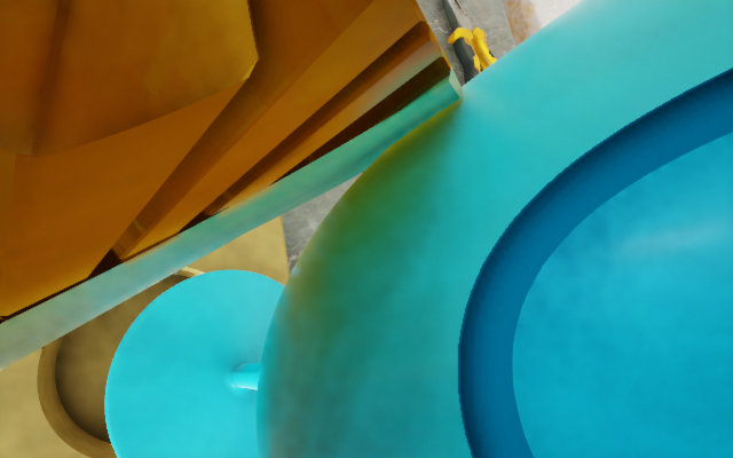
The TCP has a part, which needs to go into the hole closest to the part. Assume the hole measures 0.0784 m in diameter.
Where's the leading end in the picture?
[233, 375]
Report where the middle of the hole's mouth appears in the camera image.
[158, 357]
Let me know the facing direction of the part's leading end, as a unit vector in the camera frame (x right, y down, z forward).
[-0.63, 0.27, 0.73]
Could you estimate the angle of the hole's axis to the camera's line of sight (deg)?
2 degrees
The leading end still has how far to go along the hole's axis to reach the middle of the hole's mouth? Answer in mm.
Can't tell exactly when looking along the axis: roughly 22 to 42 mm. A side view would settle it.
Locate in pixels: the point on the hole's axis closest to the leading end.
[158, 362]
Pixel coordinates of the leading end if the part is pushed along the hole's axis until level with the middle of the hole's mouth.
[218, 367]
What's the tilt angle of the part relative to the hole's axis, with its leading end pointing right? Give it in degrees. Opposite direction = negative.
-11
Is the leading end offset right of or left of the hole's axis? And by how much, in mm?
Right, 24 mm
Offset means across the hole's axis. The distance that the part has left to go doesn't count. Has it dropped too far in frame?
Yes
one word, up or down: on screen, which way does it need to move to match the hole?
up
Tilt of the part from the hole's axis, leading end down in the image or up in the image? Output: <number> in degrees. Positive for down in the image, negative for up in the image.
3
